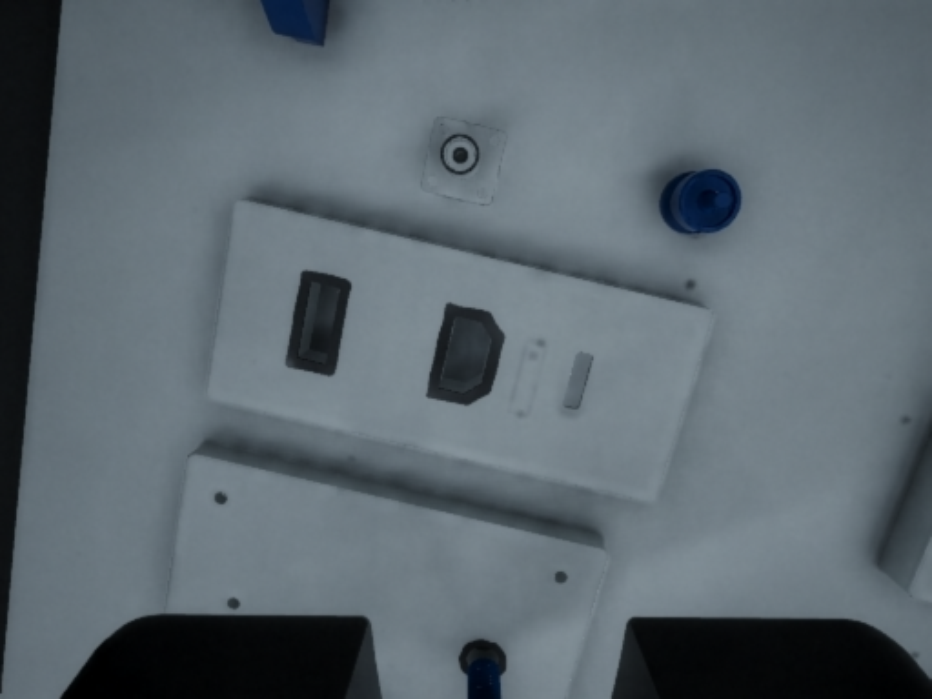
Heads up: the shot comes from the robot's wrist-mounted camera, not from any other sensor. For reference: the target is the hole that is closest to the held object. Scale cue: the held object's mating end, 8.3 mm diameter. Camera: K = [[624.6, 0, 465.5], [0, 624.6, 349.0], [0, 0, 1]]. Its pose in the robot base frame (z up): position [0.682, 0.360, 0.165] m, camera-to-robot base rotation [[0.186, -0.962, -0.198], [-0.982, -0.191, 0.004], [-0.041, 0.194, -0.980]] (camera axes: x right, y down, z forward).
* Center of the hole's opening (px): [482, 660]
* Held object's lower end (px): [483, 670]
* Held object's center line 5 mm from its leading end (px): [483, 684]
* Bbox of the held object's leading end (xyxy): [467, 656, 499, 685]
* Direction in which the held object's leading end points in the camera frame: [0.02, -0.18, 0.98]
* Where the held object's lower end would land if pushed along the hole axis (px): [483, 654]
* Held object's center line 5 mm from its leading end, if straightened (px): [483, 684]
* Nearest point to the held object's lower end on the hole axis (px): [482, 677]

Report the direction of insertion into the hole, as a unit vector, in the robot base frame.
[0.00, 0.00, -1.00]

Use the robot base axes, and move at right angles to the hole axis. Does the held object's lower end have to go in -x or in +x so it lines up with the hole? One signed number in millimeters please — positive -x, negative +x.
2.0

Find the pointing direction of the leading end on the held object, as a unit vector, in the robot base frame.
[-0.02, 0.02, -1.00]

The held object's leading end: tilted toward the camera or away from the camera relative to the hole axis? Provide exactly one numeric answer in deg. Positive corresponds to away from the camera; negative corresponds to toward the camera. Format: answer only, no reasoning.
1

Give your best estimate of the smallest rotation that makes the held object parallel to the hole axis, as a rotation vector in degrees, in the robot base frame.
[-1, -1, 0]

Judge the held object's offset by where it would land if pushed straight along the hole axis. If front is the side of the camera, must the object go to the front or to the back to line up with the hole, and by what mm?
To the back, 2.0 mm.

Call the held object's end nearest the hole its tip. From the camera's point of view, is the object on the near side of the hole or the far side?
The near side.

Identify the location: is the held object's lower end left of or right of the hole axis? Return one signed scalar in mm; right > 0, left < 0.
0.2
